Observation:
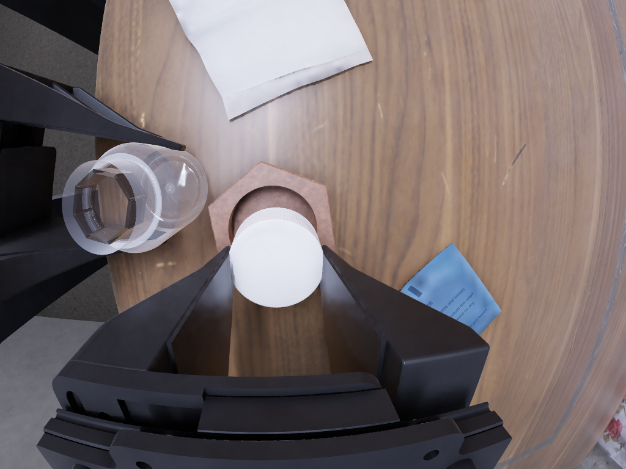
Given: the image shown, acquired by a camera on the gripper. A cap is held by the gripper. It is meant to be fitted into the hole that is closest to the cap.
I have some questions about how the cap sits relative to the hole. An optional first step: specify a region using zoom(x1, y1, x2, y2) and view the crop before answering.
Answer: zoom(170, 130, 380, 340)
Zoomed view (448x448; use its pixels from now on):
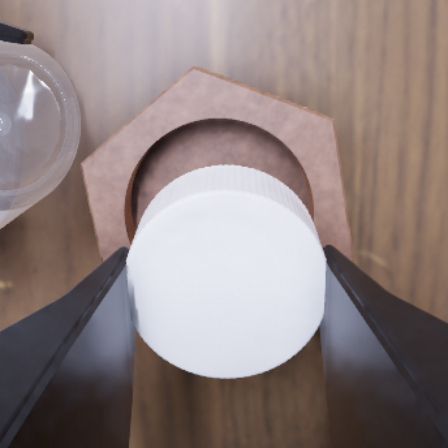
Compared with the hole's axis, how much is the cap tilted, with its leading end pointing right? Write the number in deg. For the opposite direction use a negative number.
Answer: 0
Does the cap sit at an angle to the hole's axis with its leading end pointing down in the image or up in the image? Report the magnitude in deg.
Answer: Up, 6 degrees
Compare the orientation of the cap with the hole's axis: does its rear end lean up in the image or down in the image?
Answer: Down
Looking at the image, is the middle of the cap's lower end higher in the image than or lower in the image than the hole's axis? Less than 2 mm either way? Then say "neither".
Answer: Lower
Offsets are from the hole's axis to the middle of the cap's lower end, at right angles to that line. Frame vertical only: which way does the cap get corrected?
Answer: Toward the top
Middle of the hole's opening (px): (218, 213)
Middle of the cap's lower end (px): (226, 254)
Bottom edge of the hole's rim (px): (222, 304)
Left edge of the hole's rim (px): (124, 216)
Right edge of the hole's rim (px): (313, 211)
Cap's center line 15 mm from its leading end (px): (226, 284)
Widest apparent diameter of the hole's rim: 190 px
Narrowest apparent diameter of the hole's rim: 185 px
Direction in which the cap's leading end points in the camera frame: [-0.11, -0.32, 0.94]
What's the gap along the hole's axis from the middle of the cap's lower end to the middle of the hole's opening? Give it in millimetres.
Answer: Unclear from nearly end-on: roughly 10 to 26 mm. A look from the side would settle it.
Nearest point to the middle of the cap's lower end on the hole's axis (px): (217, 231)
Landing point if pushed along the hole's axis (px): (226, 234)
